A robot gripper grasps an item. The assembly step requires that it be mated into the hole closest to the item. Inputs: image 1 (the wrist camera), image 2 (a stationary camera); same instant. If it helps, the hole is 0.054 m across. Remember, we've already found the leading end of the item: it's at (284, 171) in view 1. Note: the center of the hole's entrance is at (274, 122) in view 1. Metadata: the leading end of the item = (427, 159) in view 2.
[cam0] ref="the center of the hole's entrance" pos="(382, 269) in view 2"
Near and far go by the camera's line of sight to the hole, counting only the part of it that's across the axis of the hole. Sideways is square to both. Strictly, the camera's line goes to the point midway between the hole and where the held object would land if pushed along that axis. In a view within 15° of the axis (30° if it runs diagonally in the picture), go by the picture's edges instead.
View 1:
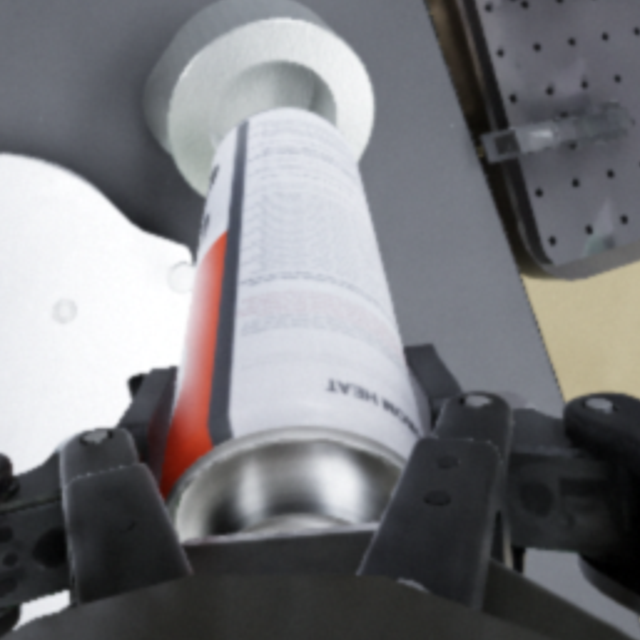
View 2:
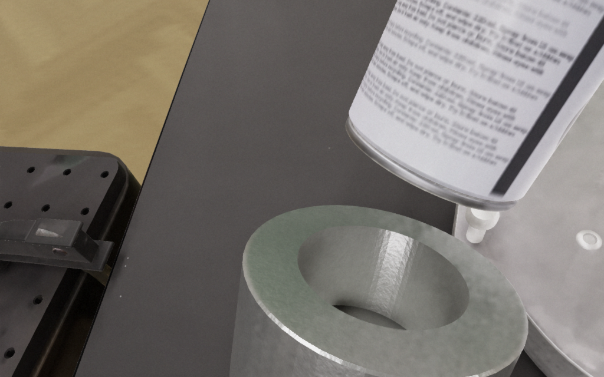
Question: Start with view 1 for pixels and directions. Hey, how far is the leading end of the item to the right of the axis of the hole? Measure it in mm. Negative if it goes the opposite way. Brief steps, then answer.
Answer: Leading end at (284, 171), hole at (274, 122)
Gap along the axis ≈ 37.4 mm
Pushed straight in, it lands at (263, 130)
Its miss has a component of 13.2 px to the left
Scale that way ≈ 2.43 px/mm
Offset = 13.2 / 2.43 = 5.4 mm
Answer: -5.4

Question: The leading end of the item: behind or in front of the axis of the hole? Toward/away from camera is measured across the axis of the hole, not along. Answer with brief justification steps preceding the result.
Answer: View 1: leading end at (284, 171), hole at (274, 122)
View 2: leading end at (427, 159), hole at (382, 269)
Let g be the gap along the axis, d the offset away from view 1's camera, and s the offset to the right in view 1
s ≈ -5.4 mm
In view 1 it looks 17.5 mm out along the axis: 0.45 g + 0.9 d + 0.02 s = 17.5
In view 2 it looks 33.5 mm out along the axis: 0.85 g + 0.47 d - 0.25 s = 33.5
Solving: g = 37.3 mm, d = 0.9 mm
Answer: behind

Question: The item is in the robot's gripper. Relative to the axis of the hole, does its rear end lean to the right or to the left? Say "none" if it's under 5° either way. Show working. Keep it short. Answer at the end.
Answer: Leading end at (284, 171)
50 mm back along its center line: (287, 250)
If it were straight, that would be at (321, 246)
The difference has a component of 32.1 px to the left
At about 3.34 px/mm, that's 32.1 / 3.34 = 9.6 mm
Its rear end leans asin(9.6 / 50) = 11° that way, so its leading end points to the right
Answer: left
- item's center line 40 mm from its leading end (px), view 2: (504, 21)
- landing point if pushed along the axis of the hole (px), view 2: (396, 267)

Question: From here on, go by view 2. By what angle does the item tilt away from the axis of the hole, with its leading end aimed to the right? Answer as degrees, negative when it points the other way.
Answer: -12

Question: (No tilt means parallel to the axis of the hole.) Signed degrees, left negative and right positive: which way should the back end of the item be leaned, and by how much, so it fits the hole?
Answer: -12°
